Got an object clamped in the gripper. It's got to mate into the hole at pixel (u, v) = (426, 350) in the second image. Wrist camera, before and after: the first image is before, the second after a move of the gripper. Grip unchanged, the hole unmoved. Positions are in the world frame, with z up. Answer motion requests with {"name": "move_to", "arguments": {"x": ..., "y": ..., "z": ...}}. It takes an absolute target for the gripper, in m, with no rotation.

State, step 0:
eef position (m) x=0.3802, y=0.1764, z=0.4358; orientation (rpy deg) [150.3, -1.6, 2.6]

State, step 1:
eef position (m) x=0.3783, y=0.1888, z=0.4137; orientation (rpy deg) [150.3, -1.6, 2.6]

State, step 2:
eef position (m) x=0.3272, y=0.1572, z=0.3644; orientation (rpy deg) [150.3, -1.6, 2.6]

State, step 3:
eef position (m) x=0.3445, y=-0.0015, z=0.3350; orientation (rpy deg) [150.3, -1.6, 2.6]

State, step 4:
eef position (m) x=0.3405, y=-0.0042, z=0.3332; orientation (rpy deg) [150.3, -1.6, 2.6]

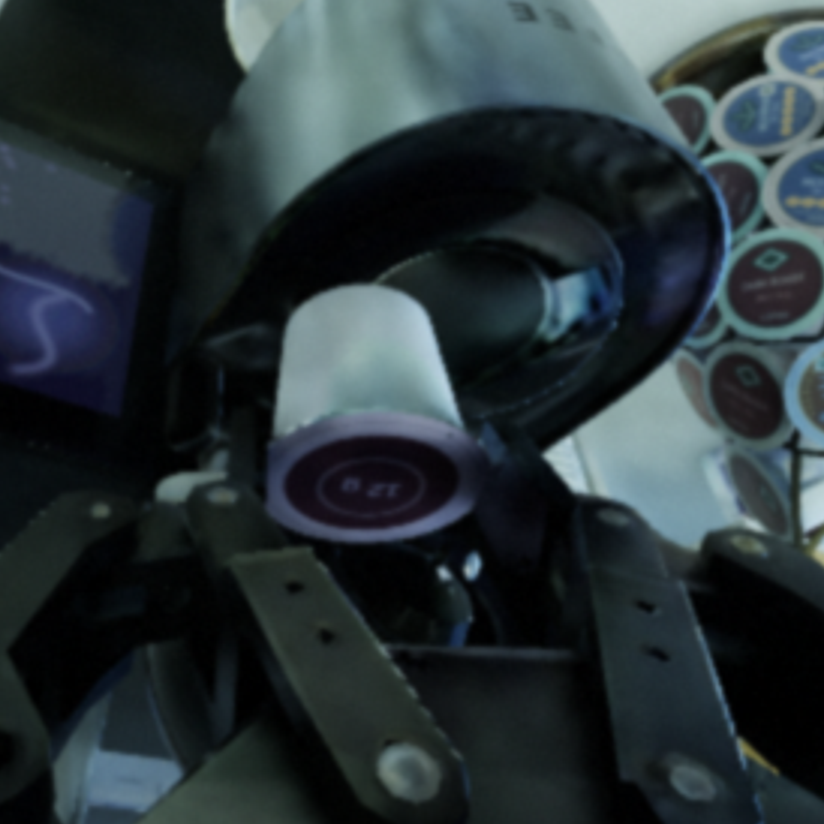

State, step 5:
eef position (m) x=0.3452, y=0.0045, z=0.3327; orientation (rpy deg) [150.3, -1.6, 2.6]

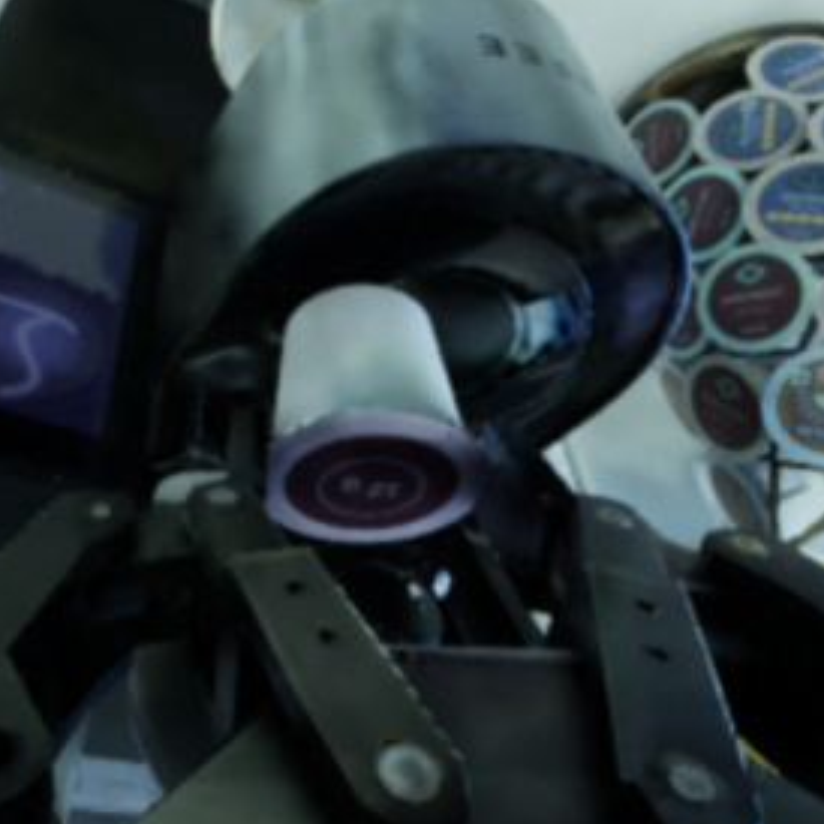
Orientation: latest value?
[150.3, -1.6, 2.6]
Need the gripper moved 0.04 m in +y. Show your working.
Now at x=0.3452, y=0.0045, z=0.3327
Move by x=0.0000, y=0.0400, z=0.0000
x: 0.3452 + 0.0000 = 0.3452
y: 0.0045 + 0.0400 = 0.0445
z: 0.3327 + 0.0000 = 0.3327
Answer: {"name": "move_to", "arguments": {"x": 0.3452, "y": 0.0445, "z": 0.3327}}
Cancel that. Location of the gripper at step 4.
x=0.3405, y=-0.0042, z=0.3332
